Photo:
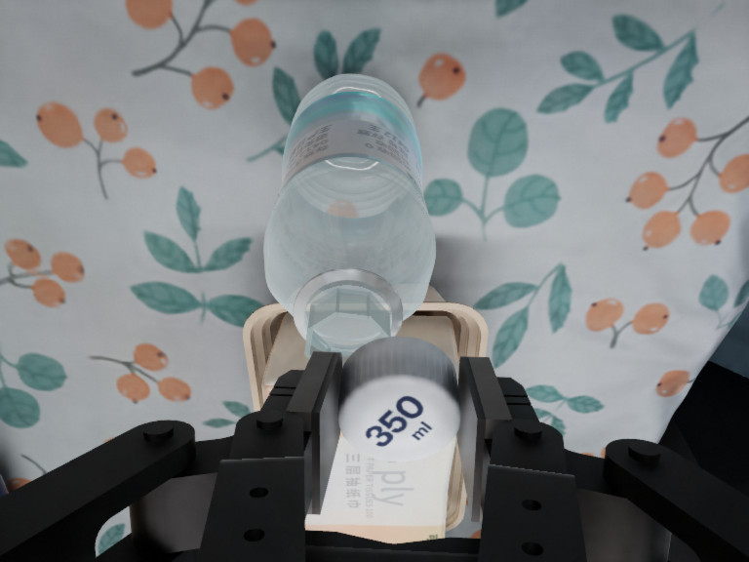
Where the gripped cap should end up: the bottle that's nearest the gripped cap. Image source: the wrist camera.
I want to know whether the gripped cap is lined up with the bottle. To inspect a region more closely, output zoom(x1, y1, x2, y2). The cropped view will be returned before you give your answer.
zoom(150, 140, 480, 470)
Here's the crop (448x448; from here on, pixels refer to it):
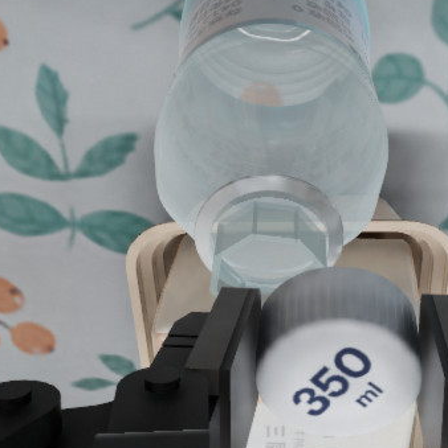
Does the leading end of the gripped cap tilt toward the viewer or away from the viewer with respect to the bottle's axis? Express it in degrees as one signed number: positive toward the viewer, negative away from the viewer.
0
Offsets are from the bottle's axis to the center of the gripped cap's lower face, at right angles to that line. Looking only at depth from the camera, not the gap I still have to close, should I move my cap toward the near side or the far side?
Toward the far side.
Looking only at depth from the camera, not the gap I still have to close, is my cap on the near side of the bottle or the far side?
It's on the near side.
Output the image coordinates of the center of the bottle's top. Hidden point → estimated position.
[268, 280]
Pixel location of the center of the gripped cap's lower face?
[337, 326]
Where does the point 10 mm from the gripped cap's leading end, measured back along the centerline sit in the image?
[338, 365]
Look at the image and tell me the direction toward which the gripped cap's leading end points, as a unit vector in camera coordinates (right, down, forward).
[0.00, -0.56, 0.83]
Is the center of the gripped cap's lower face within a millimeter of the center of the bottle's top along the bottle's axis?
No
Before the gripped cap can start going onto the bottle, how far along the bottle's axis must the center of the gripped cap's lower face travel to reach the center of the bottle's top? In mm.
15.0 mm
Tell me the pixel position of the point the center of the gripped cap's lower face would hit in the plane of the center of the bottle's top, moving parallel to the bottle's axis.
[333, 275]
